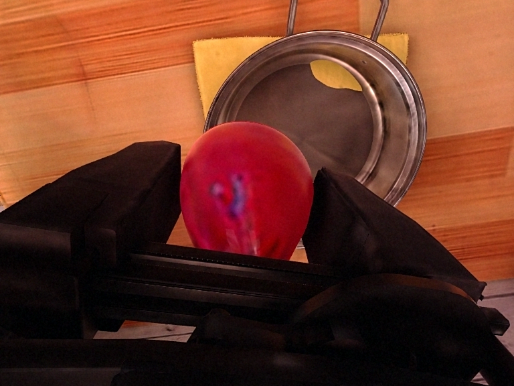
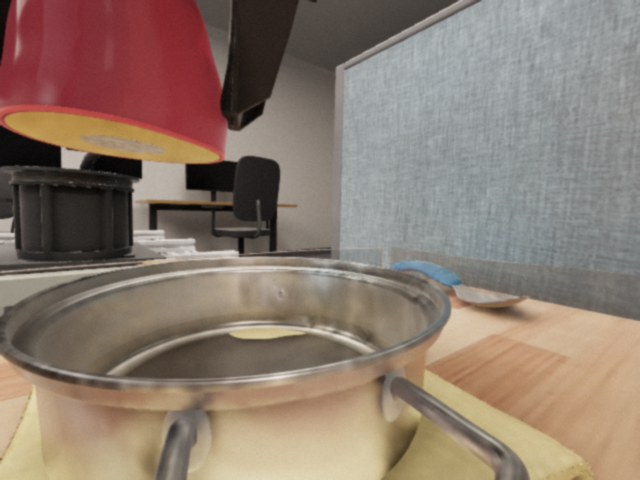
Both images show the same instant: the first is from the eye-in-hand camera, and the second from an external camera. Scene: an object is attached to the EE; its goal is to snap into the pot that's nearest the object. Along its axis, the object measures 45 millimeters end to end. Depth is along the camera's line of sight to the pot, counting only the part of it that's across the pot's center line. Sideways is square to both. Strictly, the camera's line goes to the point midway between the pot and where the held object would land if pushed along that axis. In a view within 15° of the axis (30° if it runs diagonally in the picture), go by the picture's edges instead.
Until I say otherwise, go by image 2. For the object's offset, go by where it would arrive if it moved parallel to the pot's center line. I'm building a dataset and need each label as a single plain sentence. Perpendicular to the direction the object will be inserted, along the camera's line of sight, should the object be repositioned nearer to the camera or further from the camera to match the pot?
It should be repositioned further from the camera.
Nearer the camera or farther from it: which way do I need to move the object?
Farther from it.
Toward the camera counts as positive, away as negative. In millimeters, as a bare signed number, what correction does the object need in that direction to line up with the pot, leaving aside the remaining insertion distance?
-5
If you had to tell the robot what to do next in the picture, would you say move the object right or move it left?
I'd say move it right.
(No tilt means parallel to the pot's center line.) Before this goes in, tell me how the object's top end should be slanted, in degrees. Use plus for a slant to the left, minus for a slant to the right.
+3°
